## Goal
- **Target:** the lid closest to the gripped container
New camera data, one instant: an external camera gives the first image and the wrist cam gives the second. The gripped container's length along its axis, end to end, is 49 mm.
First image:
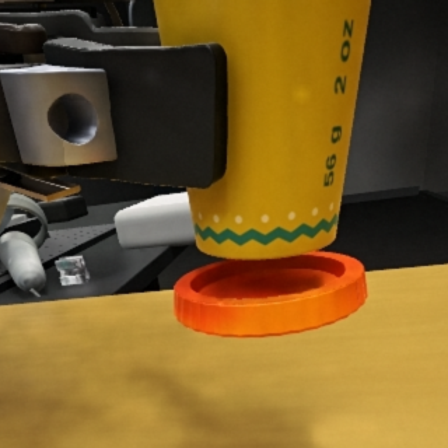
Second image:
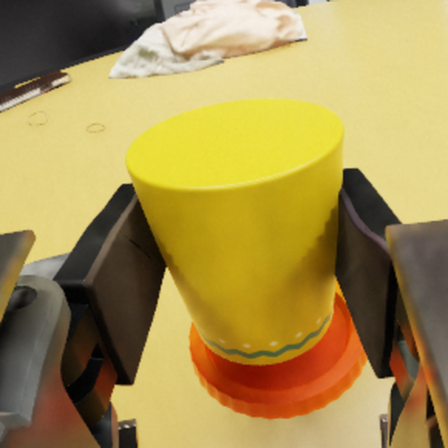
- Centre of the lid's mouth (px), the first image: (265, 273)
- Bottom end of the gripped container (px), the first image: (264, 240)
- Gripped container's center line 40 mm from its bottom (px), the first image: (261, 33)
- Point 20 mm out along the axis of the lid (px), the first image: (259, 187)
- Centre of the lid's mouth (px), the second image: (276, 325)
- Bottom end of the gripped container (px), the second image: (264, 311)
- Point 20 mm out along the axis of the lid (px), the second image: (265, 276)
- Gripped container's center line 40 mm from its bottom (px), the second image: (239, 173)
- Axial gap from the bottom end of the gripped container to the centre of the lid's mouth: 7.8 mm
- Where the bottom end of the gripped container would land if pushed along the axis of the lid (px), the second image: (268, 328)
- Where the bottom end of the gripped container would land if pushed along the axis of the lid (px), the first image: (266, 271)

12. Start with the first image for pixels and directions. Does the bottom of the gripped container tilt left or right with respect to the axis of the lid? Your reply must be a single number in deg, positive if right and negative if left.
-3

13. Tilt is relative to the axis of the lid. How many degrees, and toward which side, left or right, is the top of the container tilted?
3 degrees, right

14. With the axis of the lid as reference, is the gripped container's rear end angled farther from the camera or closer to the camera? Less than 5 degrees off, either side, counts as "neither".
neither

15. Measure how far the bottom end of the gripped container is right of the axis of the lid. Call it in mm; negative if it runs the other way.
0.3

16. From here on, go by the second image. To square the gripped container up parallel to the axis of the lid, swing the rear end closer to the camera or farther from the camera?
Closer

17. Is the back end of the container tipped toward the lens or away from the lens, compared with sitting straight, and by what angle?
Away from the lens, 4°
